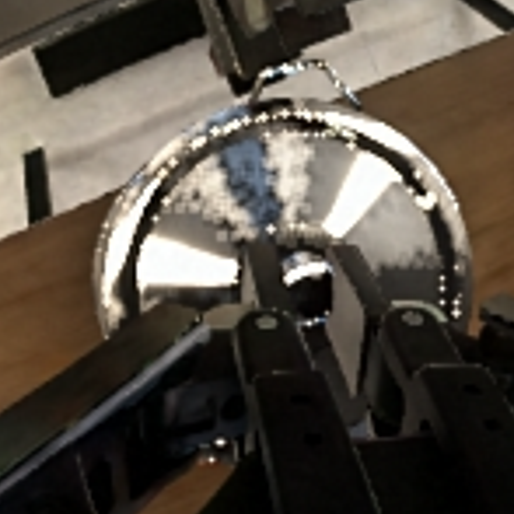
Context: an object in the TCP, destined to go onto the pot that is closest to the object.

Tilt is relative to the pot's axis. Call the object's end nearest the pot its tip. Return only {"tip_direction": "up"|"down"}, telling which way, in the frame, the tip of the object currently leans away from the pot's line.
{"tip_direction": "down"}
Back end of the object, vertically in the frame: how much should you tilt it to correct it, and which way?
11°, down
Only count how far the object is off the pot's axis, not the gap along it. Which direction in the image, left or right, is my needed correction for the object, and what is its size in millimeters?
Left, 7.5 mm
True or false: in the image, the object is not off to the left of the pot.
True
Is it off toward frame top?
Yes
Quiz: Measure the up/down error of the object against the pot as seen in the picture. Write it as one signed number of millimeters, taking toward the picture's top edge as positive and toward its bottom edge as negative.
+7.6 mm
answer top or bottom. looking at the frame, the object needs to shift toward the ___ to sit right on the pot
bottom
